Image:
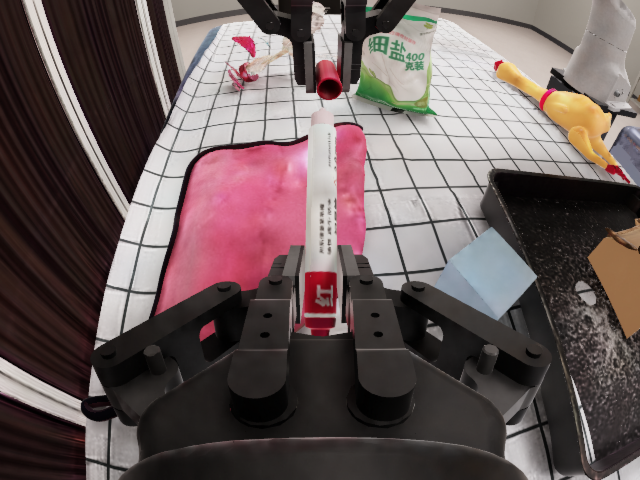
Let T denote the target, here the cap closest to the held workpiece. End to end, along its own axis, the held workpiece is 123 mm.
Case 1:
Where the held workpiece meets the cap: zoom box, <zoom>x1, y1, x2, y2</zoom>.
<zoom>270, 50, 430, 210</zoom>
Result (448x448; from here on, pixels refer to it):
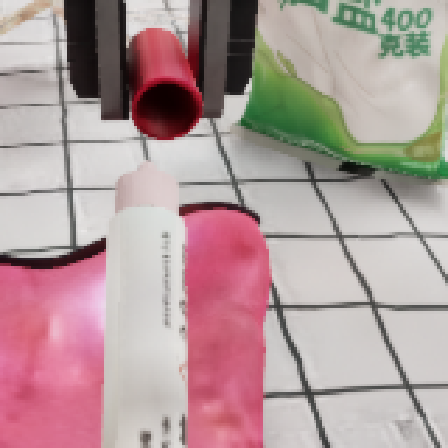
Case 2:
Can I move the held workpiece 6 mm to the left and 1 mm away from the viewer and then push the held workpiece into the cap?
No. That move goes the wrong way. Tilt the held workpiece's tail end 8 degrees to the right and 24 degrees toward the viewer, pivoting on its leading end. Move the held workpiece 6 mm to the right and 1 mm away from the viewer. Then guide it straight in.
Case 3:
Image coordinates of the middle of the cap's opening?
(166, 110)
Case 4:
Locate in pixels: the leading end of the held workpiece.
(147, 162)
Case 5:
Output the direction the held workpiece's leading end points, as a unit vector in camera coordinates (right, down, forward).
[0.01, -0.98, 0.22]
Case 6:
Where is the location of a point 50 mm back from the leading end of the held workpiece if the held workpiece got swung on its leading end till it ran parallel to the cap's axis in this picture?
(168, 314)
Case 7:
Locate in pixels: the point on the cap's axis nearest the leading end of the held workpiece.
(177, 163)
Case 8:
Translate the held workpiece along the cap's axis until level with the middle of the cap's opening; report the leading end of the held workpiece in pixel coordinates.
(139, 109)
